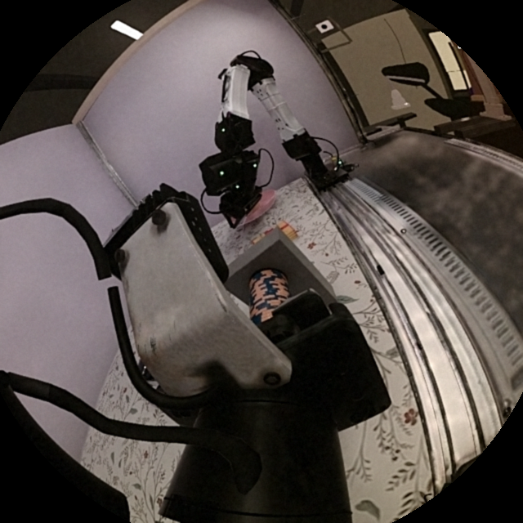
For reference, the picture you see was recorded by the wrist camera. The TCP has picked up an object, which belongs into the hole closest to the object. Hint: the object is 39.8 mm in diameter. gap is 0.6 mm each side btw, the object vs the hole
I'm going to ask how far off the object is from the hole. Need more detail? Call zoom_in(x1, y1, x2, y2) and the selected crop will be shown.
zoom_in(220, 240, 320, 340)
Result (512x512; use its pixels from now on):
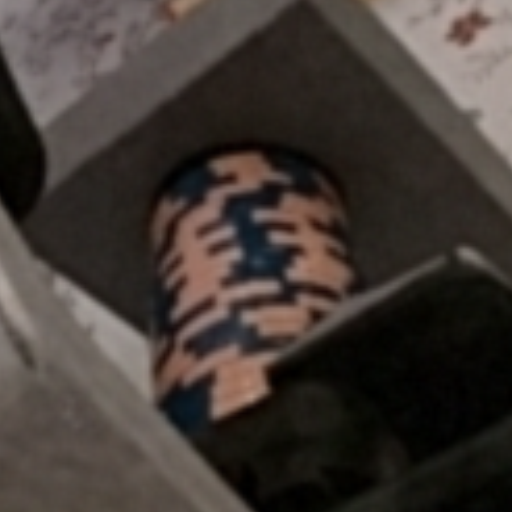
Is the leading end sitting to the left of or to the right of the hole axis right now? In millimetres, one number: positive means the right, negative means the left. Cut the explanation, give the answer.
-0.1
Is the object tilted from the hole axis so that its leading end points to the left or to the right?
Left
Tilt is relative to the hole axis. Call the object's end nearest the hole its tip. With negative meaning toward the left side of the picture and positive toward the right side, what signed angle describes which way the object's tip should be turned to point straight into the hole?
+4°
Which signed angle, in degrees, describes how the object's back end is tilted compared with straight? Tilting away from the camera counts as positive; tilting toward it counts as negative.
-9°
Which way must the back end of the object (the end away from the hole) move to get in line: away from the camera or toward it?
Away from the camera
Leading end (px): (249, 240)
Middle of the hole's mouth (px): (249, 221)
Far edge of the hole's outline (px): (251, 292)
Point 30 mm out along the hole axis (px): (251, 330)
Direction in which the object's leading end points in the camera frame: [-0.06, -0.44, 0.90]
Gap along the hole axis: 6.0 mm
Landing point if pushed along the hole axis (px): (248, 220)
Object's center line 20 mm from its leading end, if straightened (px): (250, 314)
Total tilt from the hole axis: 10 deg
